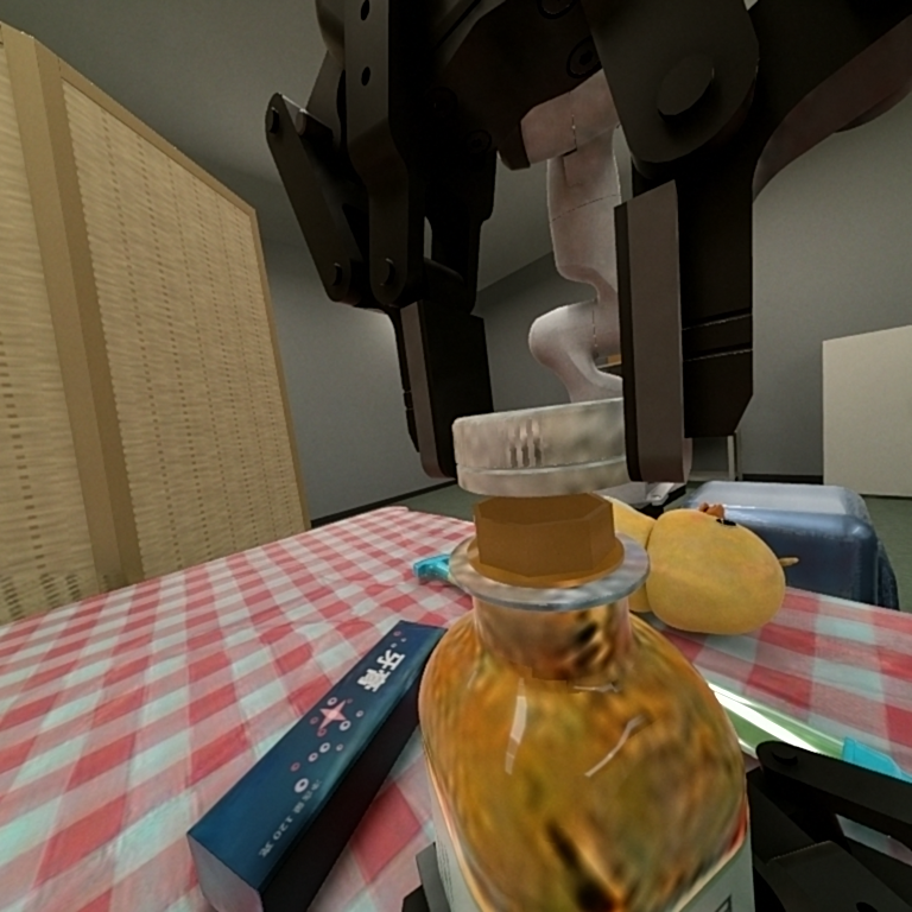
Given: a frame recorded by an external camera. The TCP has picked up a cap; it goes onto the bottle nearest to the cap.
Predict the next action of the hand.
Move the cap 2.6 mm to the left and 4.5 mm further from the camera. Then guide it straight on.

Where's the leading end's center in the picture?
(545, 474)

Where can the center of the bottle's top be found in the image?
(536, 503)

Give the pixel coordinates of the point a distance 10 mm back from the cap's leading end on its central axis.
(541, 425)

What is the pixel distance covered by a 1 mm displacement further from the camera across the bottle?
1.2

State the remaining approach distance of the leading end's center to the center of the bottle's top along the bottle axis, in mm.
7.2 mm

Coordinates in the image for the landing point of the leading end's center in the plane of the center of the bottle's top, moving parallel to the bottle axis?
(549, 508)

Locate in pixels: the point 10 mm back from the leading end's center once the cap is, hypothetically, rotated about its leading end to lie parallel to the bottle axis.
(541, 425)
